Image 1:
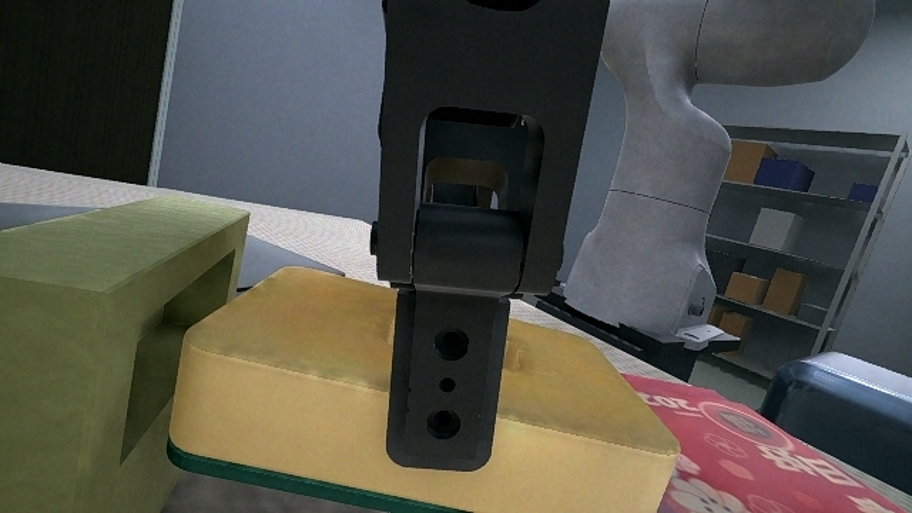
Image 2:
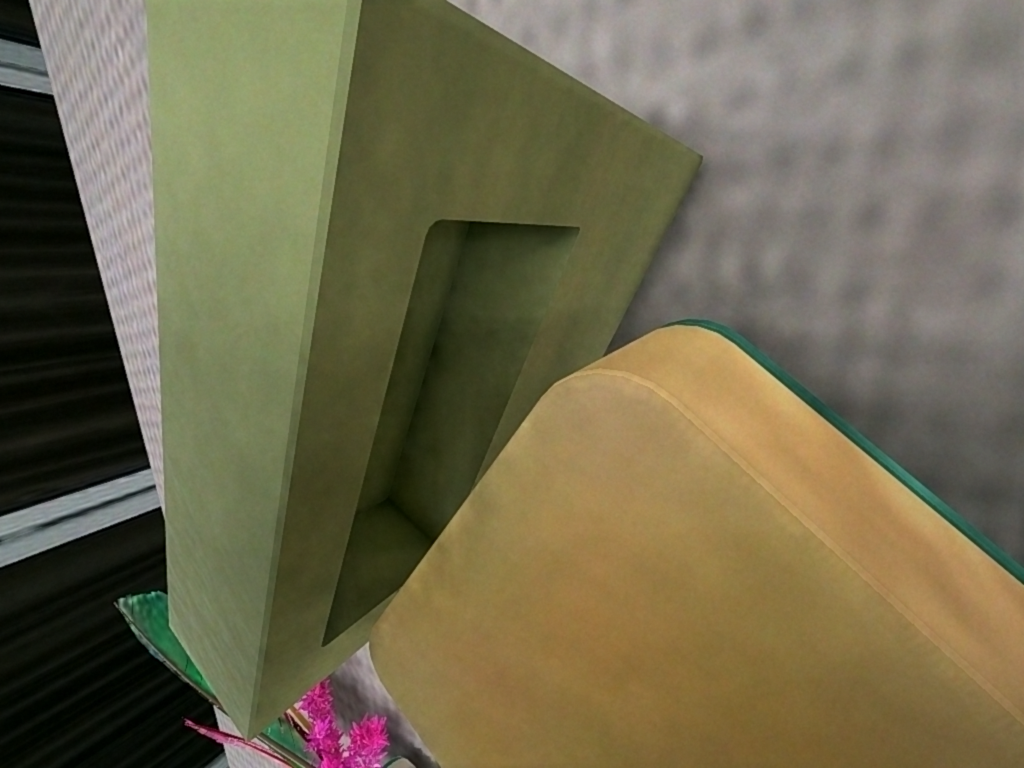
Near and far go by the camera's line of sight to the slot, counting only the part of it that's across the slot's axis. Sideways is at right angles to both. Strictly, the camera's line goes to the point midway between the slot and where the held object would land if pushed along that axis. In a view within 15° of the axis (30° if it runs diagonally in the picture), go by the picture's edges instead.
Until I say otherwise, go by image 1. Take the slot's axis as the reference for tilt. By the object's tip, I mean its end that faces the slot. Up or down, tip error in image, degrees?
Up 5°
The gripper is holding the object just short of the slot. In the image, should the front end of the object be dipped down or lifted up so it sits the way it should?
down
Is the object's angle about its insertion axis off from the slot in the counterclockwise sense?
Yes.
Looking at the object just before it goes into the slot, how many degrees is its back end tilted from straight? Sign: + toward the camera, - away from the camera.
+10°
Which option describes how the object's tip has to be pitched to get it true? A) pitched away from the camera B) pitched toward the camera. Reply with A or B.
B
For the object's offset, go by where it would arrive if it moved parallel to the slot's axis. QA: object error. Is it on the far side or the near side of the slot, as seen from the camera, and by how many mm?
Far side, 0.9 mm
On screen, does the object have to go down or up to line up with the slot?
Up
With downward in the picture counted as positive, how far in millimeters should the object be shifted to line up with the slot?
-0.7 mm
